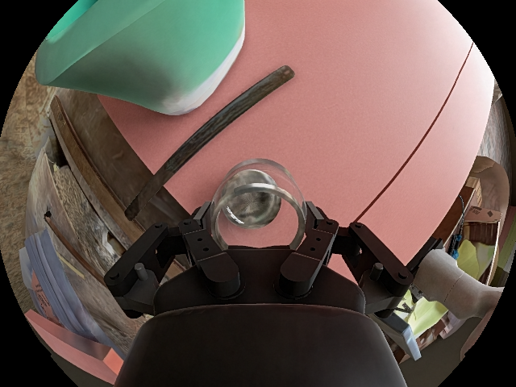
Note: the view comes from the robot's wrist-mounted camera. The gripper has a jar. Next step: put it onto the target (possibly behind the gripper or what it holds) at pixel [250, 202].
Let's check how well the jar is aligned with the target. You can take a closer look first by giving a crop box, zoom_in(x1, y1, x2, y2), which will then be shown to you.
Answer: zoom_in(200, 140, 300, 240)
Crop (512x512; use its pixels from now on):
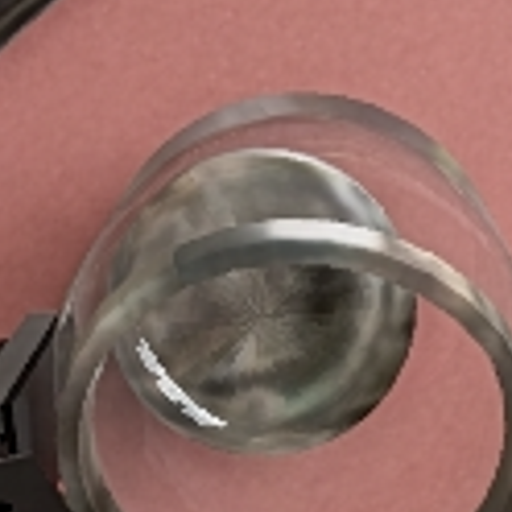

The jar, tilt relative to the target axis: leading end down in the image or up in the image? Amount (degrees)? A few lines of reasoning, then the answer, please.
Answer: Leading end at (301, 282)
50 mm back along its center line: (298, 418)
If it were straight, that would be at (309, 357)
The difference has a component of 63.0 px down in the image
At about 6.61 px/mm, that's 63.0 / 6.61 = 9.5 mm
Its rear end leans asin(9.5 / 50) = 11° that way, so its leading end points up in the image
Answer: Up, 11 degrees

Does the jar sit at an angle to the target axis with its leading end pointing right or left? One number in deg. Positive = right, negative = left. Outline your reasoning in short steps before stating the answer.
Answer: Leading end at (301, 282)
50 mm back along its center line: (298, 418)
If it were straight, that would be at (309, 357)
The difference has a component of 11.5 px left
At about 7.0 px/mm, that's 11.5 / 7.0 = 1.6 mm
Its rear end leans asin(1.6 / 50) = 2° that way, so its leading end points right
Answer: 2

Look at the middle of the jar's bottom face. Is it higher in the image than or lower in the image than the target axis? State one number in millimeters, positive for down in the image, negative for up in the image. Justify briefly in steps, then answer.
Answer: Leading end at (301, 282), target at (259, 316)
Gap along the axis ≈ 19.8 mm
Pushed straight on, it lands at (299, 263)
Its miss has a component of 53.3 px up in the image
Scale that way ≈ 4.53 px/mm
Offset = 53.3 / 4.53 = 11.8 mm
Answer: -11.8

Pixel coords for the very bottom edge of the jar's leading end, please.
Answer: (301, 438)

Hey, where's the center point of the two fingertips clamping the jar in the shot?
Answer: (300, 362)

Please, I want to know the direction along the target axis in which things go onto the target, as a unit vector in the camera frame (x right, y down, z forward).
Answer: [-0.02, -0.20, 0.98]

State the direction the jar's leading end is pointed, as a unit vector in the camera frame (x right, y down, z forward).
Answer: [0.01, -0.38, 0.92]
